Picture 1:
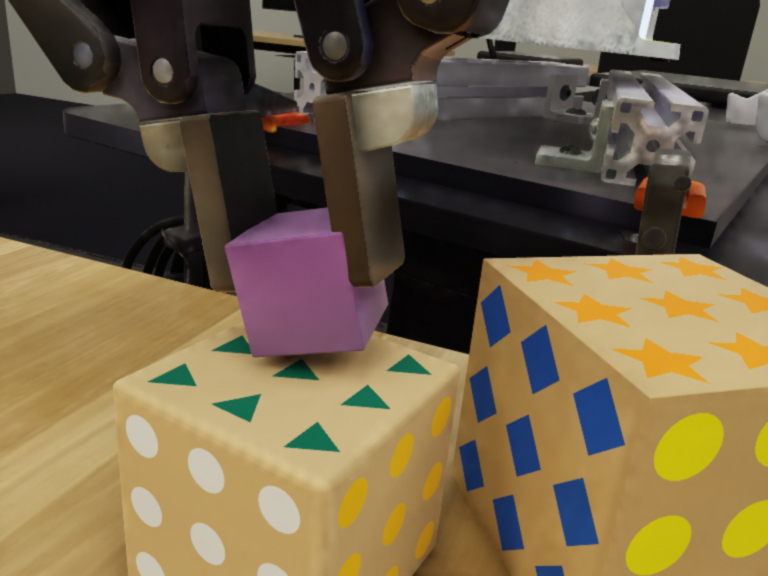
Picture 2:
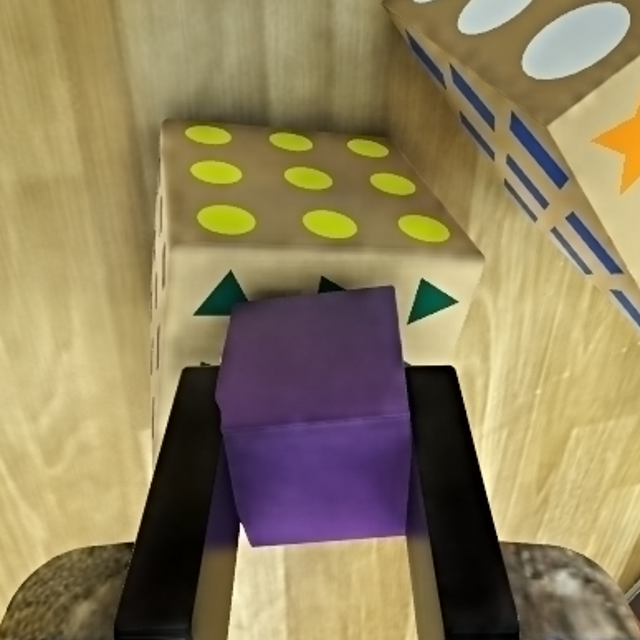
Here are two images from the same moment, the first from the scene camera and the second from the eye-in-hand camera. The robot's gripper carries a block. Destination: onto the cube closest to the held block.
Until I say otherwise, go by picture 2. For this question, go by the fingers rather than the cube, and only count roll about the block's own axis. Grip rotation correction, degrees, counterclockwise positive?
-8°

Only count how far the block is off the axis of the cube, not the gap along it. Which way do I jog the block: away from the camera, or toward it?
away

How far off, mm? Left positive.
-3.2 mm

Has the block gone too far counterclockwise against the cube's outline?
Yes

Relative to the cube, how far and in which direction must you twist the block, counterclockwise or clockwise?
Twist it 20° clockwise.

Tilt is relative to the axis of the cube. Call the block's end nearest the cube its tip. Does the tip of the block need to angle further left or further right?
Further left

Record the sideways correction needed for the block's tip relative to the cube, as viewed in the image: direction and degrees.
Left, 14°
